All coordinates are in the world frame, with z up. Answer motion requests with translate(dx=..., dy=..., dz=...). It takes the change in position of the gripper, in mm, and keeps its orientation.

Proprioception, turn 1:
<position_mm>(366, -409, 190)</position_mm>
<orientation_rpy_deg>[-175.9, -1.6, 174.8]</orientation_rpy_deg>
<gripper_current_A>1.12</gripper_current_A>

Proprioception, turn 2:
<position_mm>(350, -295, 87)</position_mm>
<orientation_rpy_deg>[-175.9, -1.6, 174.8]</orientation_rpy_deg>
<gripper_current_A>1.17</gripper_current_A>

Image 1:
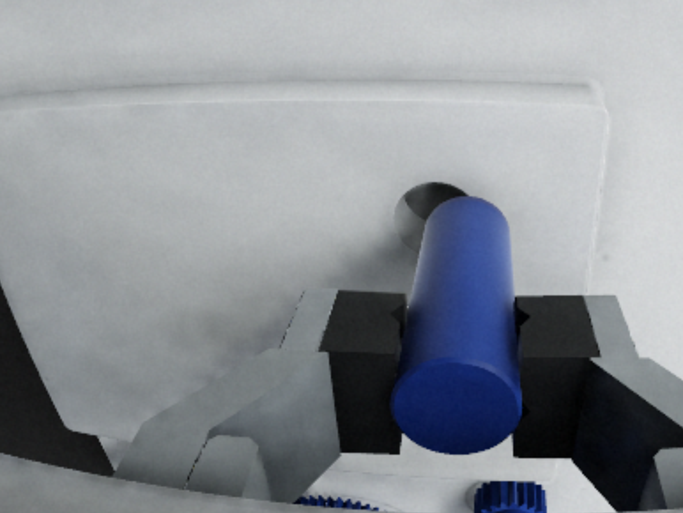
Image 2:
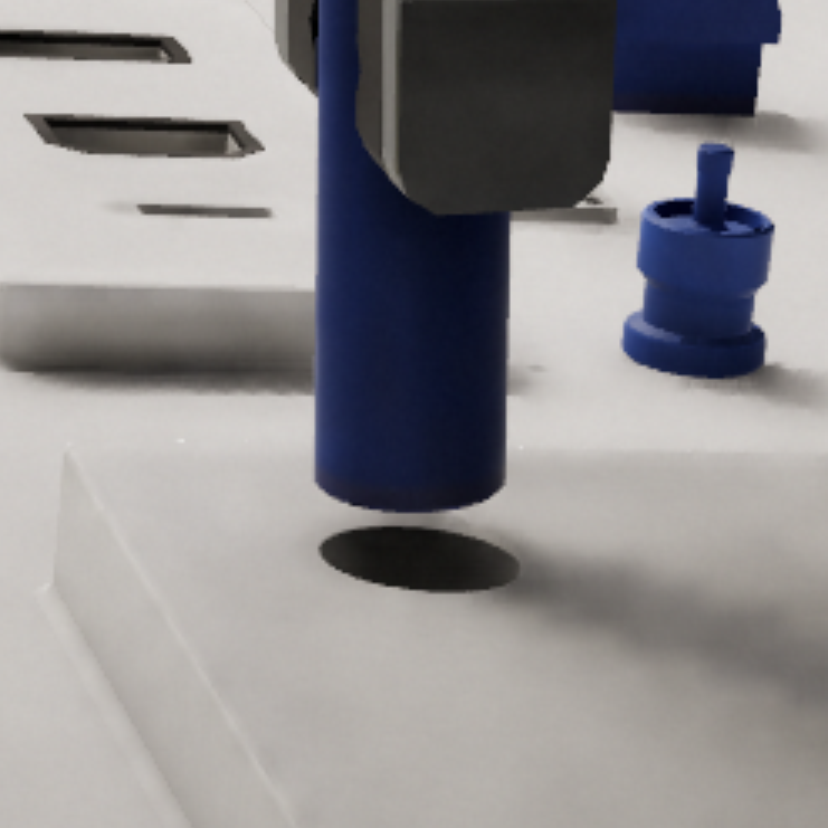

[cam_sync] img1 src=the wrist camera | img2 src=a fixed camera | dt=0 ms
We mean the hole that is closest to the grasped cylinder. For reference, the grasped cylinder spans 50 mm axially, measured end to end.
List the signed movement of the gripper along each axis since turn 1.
(-16, 114, -103)

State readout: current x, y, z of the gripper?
(350, -295, 87)
